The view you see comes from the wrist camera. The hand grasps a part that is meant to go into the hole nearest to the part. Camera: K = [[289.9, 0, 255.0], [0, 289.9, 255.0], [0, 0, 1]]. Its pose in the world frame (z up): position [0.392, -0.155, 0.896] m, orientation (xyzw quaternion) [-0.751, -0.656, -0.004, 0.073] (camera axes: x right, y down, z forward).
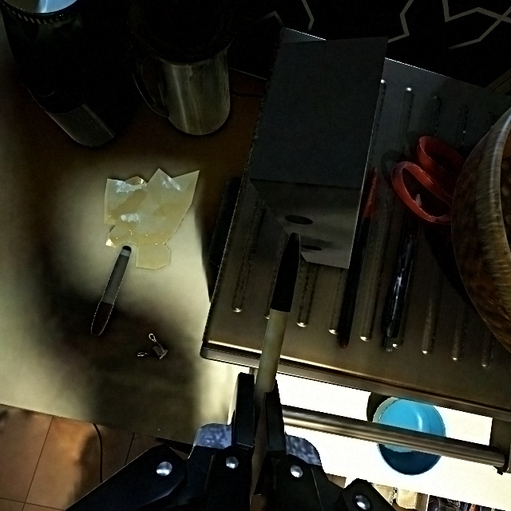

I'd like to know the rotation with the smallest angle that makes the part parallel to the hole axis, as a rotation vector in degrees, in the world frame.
[-1, -1, 0]
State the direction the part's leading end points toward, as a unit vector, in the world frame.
[-0.94, 0.35, 0.03]
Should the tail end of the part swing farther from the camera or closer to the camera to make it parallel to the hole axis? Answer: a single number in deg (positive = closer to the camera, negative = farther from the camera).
1.5
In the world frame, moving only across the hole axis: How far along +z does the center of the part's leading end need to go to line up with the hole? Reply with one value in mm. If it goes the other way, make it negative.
-2
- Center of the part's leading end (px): (295, 233)
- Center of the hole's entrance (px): (298, 219)
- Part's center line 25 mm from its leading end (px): (284, 289)
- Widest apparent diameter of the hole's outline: 29 px
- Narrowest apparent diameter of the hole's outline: 8 px
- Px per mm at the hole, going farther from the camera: 0.6
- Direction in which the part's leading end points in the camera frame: [0.21, -0.97, 0.10]
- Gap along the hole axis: 7 mm
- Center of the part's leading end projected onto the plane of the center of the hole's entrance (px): (298, 218)
